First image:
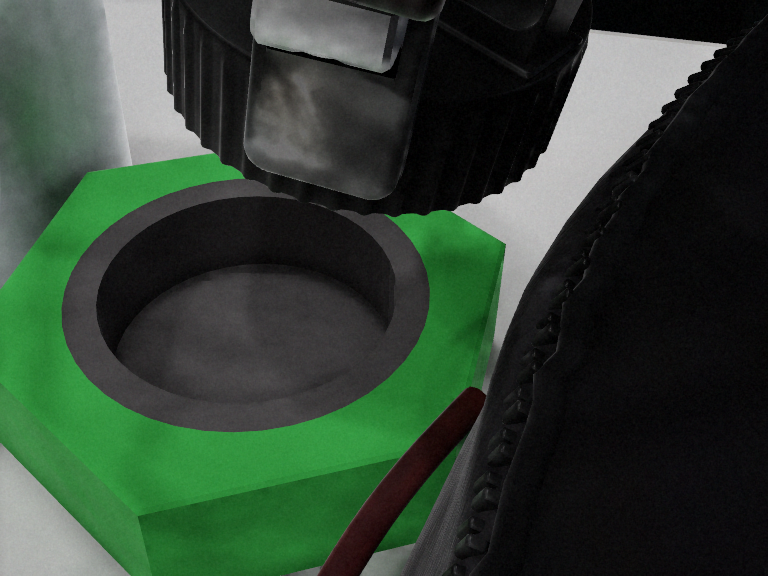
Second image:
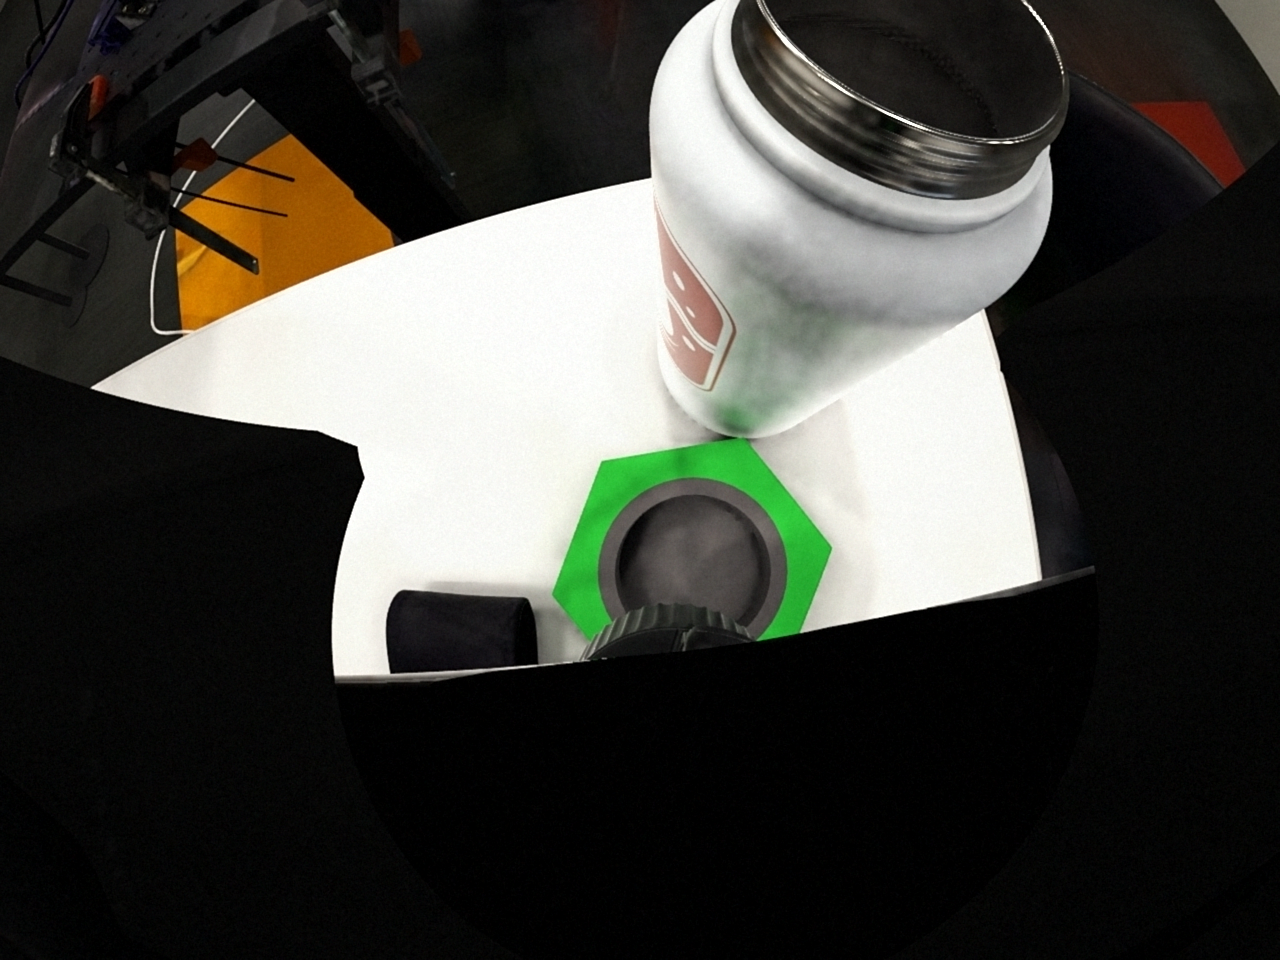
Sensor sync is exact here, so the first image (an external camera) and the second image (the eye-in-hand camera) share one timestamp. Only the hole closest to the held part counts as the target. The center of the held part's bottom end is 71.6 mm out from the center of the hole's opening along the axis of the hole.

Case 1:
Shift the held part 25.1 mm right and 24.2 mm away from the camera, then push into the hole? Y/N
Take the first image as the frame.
No. That move goes the wrong way. Tilt the held part's tail end 8° left and 5° away from the camera, pivoting on its leading end. Move the held part 25.1 mm left and 24.2 mm away from the camera. Then slide it straight in.
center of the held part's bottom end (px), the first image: (363, 80)
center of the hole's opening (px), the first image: (248, 289)
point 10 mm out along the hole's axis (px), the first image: (245, 257)
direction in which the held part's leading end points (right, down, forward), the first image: [-0.16, 0.66, 0.74]
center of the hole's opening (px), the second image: (693, 573)
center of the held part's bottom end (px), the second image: (673, 696)
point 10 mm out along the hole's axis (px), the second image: (694, 575)
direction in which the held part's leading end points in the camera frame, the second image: [0.06, -0.12, 0.99]
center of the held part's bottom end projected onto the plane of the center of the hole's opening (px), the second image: (671, 646)
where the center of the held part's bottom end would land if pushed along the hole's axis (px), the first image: (362, 359)
